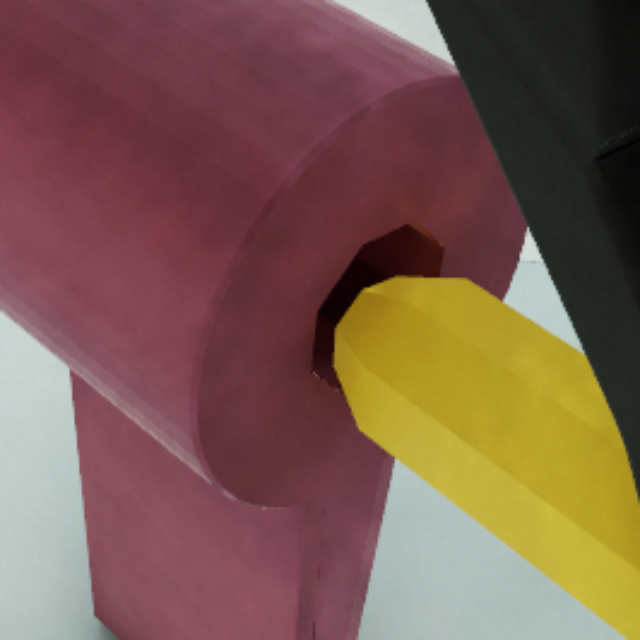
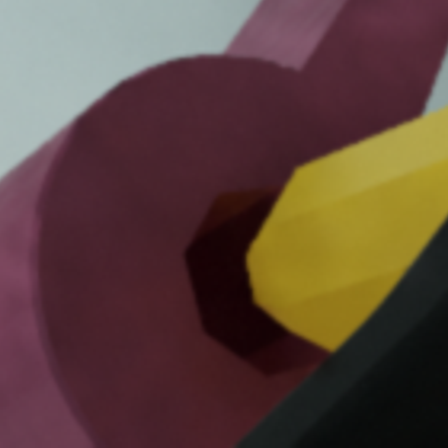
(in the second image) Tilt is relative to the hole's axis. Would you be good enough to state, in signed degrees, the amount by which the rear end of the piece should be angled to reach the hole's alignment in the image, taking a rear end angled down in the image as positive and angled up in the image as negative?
-7°
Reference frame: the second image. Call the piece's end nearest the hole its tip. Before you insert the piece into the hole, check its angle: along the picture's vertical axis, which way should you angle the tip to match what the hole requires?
Down
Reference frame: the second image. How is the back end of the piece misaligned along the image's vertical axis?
Tilted down
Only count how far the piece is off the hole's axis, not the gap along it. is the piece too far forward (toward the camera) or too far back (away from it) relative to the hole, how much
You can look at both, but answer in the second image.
too far back, 1.8 mm
